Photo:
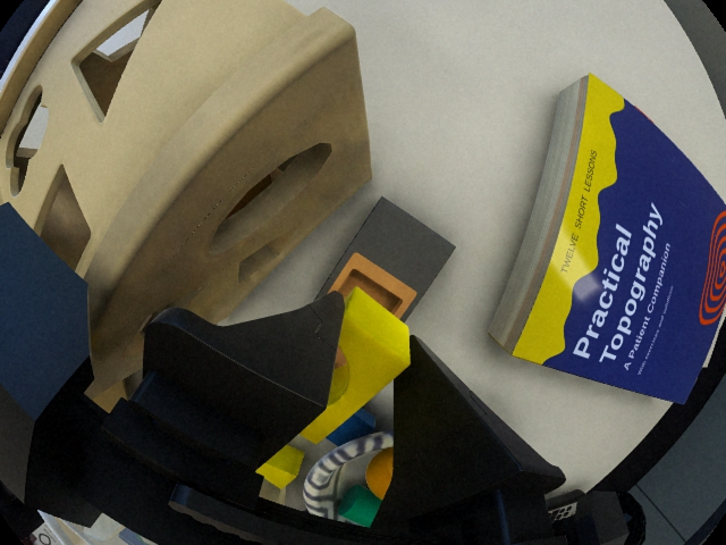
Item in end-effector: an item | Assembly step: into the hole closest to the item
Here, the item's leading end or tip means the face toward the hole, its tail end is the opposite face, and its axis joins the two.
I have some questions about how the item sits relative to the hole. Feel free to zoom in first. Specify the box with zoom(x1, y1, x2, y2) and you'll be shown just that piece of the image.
zoom(200, 180, 450, 430)
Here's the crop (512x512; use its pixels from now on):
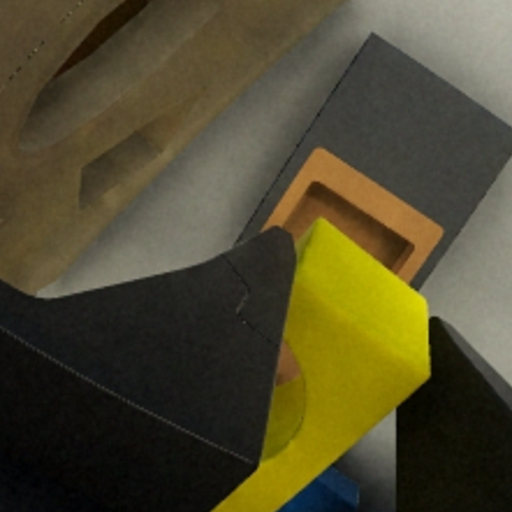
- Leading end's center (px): [288, 351]
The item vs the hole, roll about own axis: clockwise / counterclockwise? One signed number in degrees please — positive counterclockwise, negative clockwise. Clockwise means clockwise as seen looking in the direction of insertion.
-6
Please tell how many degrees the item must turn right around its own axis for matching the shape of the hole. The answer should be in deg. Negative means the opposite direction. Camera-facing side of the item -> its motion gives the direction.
-6
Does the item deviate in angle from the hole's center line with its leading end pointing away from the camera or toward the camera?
Toward
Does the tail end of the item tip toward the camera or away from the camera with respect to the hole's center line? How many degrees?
9° away
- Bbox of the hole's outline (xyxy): [194, 177, 416, 421]
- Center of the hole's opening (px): [300, 307]
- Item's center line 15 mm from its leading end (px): [276, 389]
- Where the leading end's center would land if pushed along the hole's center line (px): [301, 307]
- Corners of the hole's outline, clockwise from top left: [313, 177], [416, 246], [290, 421], [194, 361]
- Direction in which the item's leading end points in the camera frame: [0.09, -0.28, 0.96]
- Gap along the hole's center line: 30.9 mm
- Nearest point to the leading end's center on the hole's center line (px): [287, 351]
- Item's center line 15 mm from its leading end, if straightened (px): [279, 379]
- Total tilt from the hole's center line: 9°
